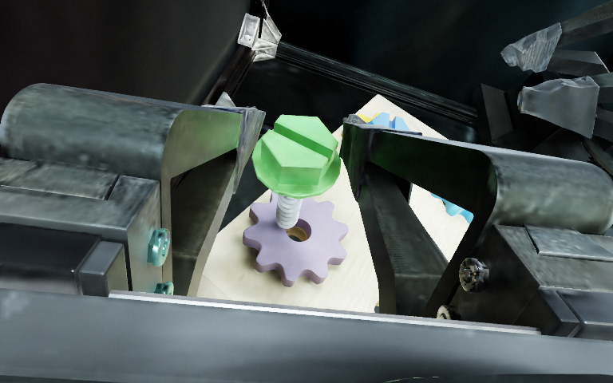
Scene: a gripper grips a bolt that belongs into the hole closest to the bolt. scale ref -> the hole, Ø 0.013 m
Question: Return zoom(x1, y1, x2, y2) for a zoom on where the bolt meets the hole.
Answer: zoom(210, 130, 340, 260)
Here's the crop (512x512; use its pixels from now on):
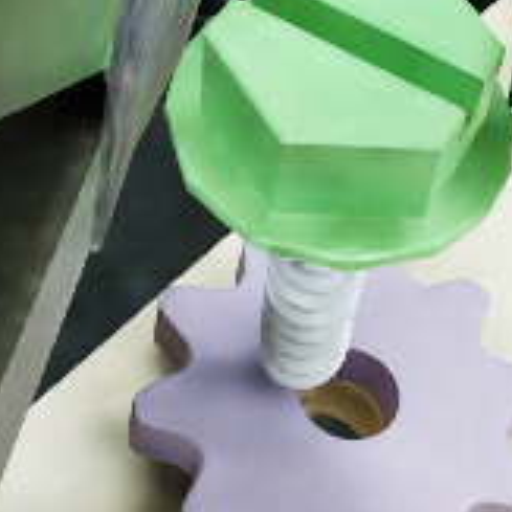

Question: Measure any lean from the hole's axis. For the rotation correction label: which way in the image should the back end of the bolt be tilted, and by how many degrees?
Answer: Right, 4.3°

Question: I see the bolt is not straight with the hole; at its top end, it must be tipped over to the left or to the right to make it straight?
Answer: It must be tipped to the right.

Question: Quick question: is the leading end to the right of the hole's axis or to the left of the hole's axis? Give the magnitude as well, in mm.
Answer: 7.6 mm left

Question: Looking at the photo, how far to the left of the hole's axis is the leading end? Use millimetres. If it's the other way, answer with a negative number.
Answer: +7.6

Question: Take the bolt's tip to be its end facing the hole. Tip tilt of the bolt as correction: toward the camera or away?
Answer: As correction, the tip should be tilted 5.0° toward the camera.

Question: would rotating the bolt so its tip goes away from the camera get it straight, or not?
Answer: no
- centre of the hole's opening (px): (349, 392)
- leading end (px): (301, 352)
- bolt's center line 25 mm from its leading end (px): (320, 248)
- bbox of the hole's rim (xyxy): [298, 347, 400, 439]
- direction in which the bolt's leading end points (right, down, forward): [-0.13, 0.53, 0.84]
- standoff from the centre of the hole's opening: 2.9 mm
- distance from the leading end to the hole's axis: 7.7 mm
